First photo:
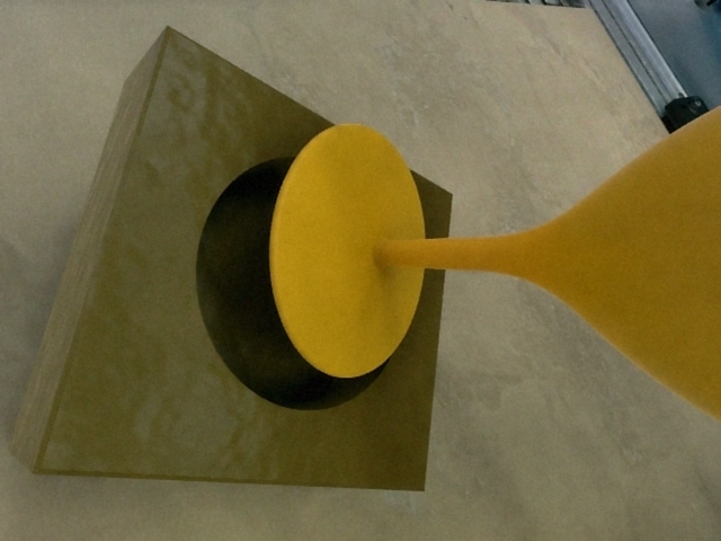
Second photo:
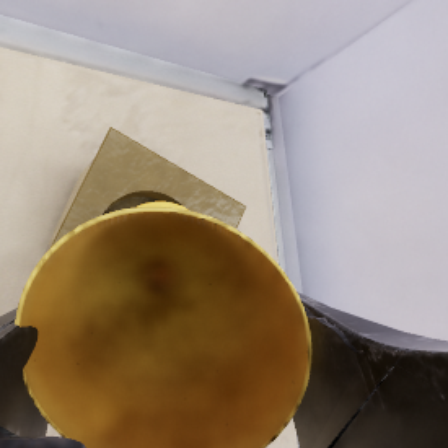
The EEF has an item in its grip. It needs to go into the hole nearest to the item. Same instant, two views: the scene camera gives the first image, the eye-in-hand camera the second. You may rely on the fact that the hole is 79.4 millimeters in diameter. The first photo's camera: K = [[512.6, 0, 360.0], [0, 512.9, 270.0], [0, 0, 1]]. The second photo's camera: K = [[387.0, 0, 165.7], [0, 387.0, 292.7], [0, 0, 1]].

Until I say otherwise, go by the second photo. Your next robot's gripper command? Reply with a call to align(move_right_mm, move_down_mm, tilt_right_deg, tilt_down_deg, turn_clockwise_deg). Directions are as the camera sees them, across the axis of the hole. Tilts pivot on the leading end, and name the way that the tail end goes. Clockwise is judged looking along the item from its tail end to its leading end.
align(-6.0, -8.1, 11, -11, 0)
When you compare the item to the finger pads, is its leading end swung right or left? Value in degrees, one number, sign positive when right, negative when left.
-1
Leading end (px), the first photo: x=358, y=252
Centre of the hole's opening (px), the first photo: x=317, y=280
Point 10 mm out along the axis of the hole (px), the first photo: x=337, y=276
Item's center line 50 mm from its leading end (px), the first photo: x=519, y=255
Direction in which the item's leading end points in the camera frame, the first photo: [-0.81, -0.04, 0.59]
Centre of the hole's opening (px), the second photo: x=148, y=246
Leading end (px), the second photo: x=160, y=257
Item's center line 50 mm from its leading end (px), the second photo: x=161, y=272
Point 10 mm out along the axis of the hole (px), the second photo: x=151, y=245
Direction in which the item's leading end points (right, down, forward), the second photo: [-0.03, -0.26, 0.97]
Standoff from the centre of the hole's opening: 12.6 mm
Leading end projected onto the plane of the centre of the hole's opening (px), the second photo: x=156, y=257
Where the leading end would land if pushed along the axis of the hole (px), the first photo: x=333, y=258
